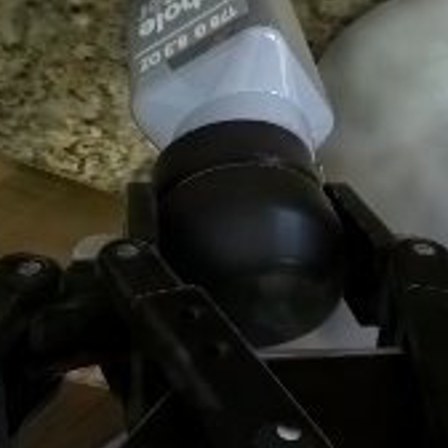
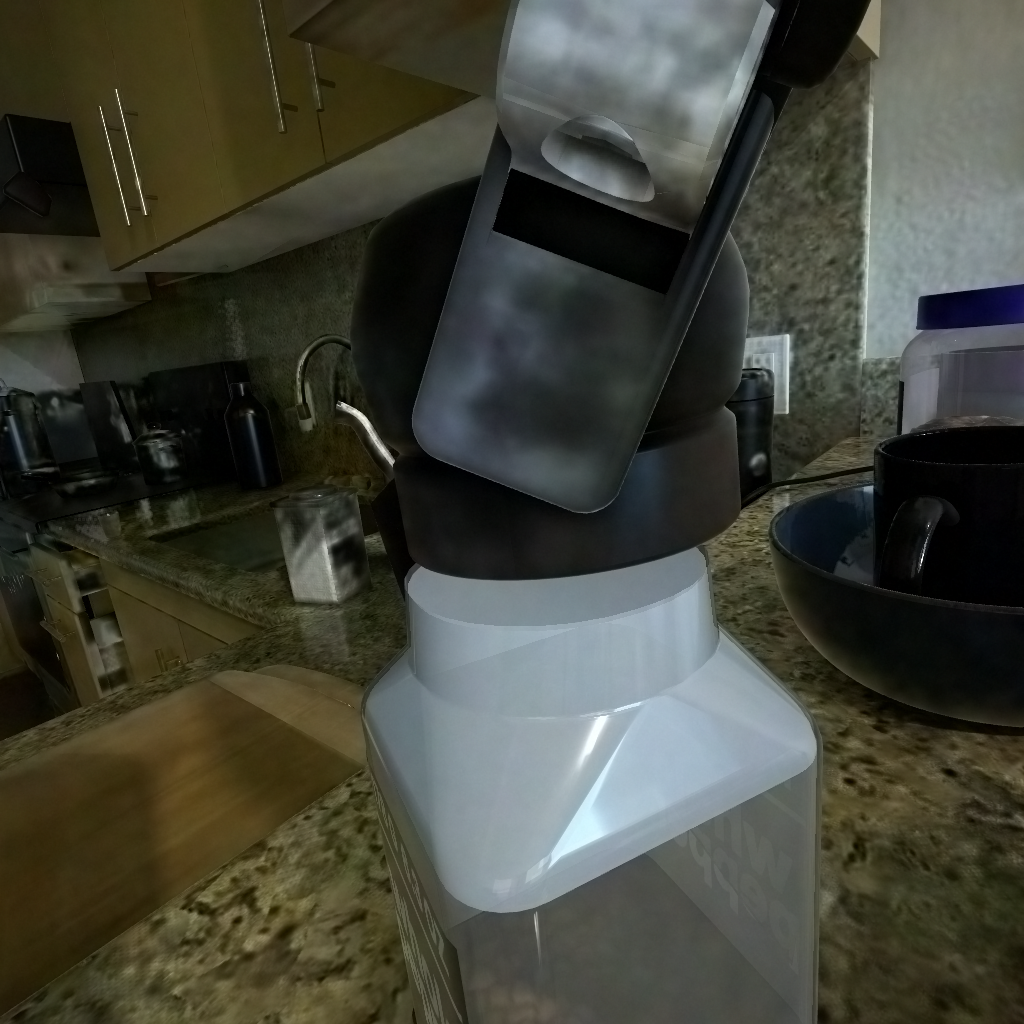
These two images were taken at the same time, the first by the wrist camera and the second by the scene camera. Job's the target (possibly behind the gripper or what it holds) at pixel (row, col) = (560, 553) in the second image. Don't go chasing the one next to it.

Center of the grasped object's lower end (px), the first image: [231, 176]
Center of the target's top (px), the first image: [246, 172]
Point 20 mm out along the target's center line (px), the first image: [258, 226]
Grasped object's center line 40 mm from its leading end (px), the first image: [251, 303]
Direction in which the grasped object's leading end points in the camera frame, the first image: [-0.06, -0.73, 0.68]
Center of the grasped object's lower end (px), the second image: [570, 523]
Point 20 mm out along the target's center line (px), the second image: [538, 419]
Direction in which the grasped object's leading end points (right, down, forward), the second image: [0.15, 0.96, 0.23]
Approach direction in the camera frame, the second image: [0.11, 0.96, 0.26]
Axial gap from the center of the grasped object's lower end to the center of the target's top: 3.6 mm
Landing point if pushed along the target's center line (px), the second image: [572, 547]
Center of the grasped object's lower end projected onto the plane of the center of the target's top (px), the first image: [229, 167]

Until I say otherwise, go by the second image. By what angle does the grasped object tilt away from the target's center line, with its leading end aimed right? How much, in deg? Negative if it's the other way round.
3

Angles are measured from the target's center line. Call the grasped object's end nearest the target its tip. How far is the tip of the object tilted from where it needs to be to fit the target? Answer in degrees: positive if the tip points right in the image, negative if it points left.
+3°

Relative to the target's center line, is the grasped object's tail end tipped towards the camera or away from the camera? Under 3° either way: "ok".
ok

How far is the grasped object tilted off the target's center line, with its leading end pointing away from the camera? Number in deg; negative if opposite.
-1

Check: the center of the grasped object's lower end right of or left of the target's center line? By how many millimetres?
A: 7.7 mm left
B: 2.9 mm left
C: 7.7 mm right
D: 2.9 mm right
D

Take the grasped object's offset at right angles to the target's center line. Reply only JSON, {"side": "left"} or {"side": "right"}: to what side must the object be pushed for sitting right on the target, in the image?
{"side": "left"}

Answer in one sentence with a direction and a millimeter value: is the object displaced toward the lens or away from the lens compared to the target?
It is displaced 4.9 mm away from the lens.

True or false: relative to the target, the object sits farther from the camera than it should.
True

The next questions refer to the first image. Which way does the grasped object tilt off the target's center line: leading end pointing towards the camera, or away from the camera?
Towards
